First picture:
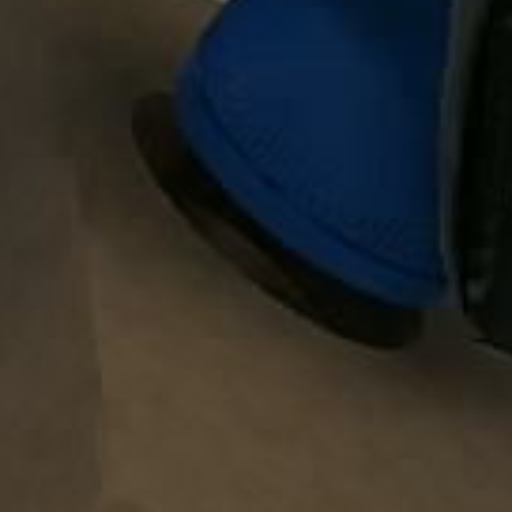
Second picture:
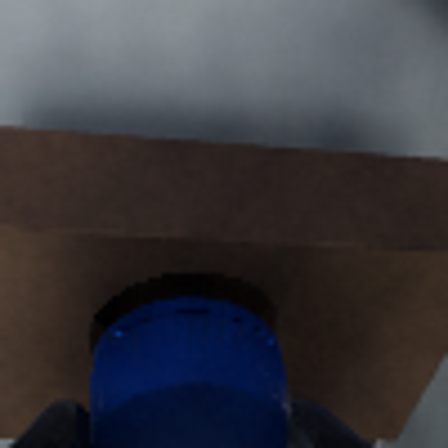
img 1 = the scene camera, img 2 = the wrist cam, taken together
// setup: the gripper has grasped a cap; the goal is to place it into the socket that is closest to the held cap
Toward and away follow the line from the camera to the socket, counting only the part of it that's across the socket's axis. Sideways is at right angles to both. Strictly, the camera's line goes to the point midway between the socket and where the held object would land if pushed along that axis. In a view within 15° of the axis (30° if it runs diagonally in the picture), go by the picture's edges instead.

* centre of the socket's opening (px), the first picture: [279, 214]
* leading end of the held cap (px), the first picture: [322, 174]
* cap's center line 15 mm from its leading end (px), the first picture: [437, 33]
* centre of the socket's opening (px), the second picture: [186, 338]
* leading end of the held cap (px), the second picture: [188, 366]
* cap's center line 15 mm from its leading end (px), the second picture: [191, 444]
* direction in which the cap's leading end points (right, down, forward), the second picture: [-0.05, -0.74, 0.67]
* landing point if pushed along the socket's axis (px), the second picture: [185, 341]
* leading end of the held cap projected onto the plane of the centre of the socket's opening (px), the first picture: [285, 217]
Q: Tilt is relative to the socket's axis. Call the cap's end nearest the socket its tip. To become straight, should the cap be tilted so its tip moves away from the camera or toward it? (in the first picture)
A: It should be tilted so its tip moves toward the camera.
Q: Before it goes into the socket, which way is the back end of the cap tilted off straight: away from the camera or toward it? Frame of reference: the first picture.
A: The back end is tilted 5° toward the camera.
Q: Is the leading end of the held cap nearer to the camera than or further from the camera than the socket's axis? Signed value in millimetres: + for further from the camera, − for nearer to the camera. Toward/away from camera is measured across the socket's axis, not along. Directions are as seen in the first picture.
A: 0
